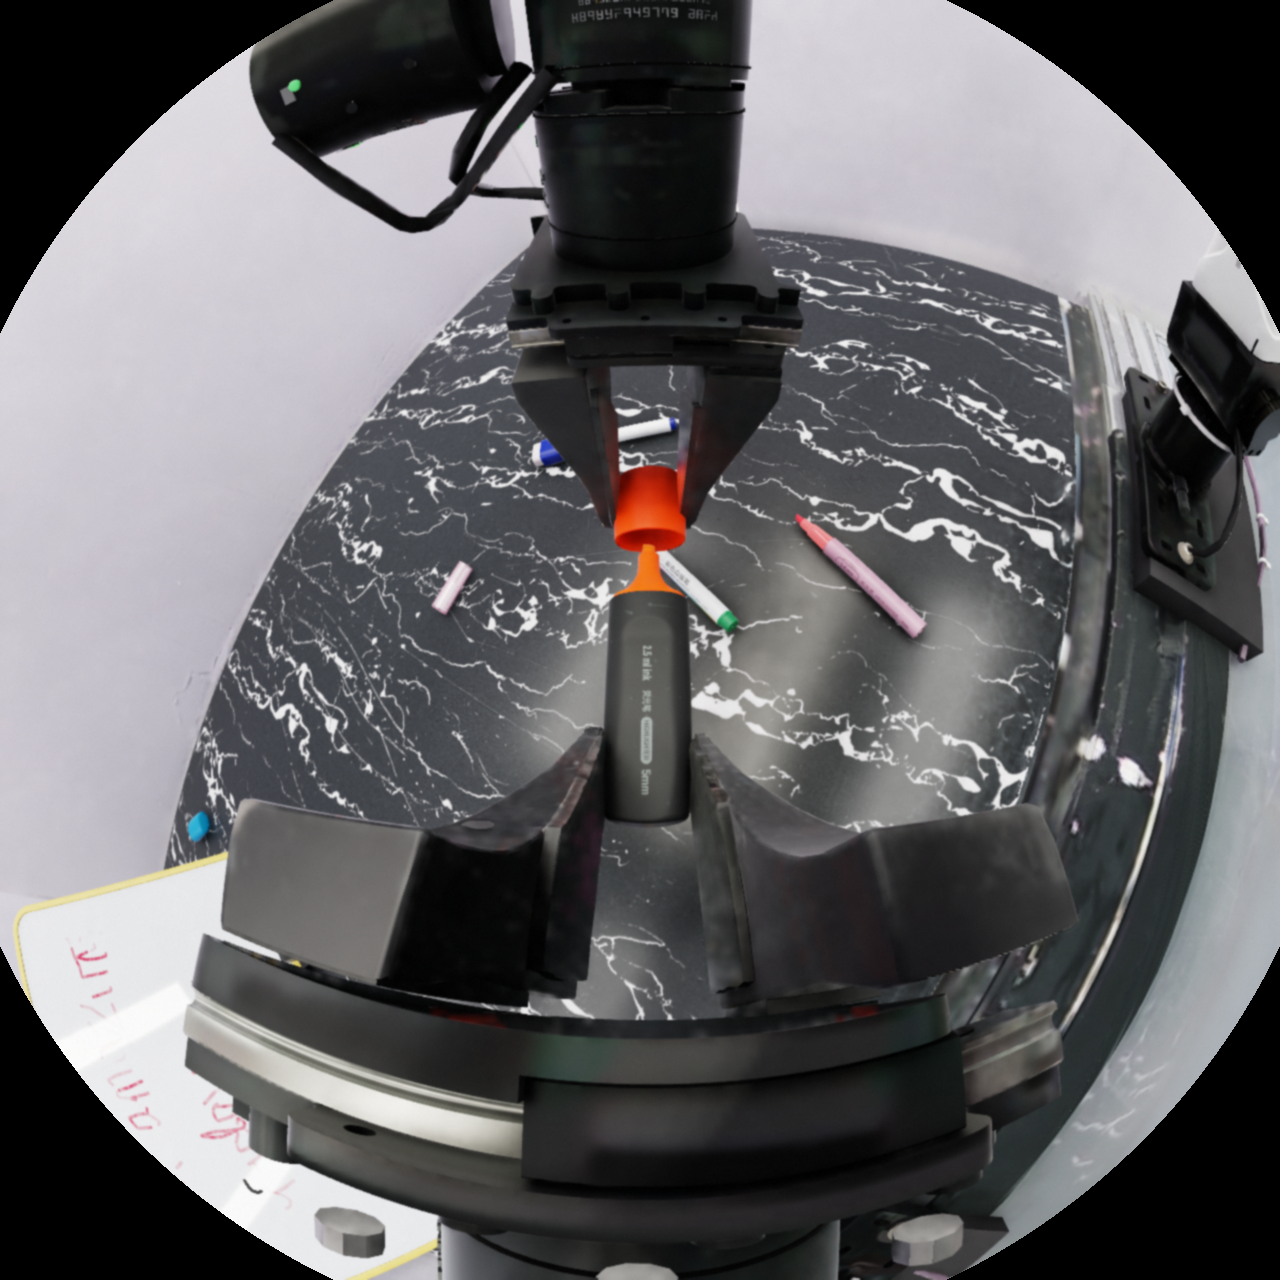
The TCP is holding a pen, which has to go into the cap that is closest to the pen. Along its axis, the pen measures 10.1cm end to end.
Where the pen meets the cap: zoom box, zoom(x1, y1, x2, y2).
zoom(610, 500, 720, 610)
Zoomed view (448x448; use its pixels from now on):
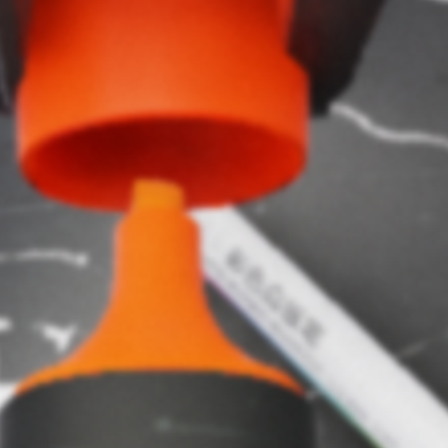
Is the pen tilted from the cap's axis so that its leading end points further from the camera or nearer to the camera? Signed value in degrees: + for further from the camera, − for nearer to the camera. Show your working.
If it were straight, the pen would be seen about 56° from end-on
It's seen about 49° from end-on
Its rear end leans 56 - 49 = 7° nearer to the camera, so its leading end points further from the camera
So: 7
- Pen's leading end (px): [158, 179]
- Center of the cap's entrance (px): [163, 164]
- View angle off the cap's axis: 56 degrees
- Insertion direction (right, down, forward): [0.01, -0.92, 0.38]
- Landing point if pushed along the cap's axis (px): [158, 165]
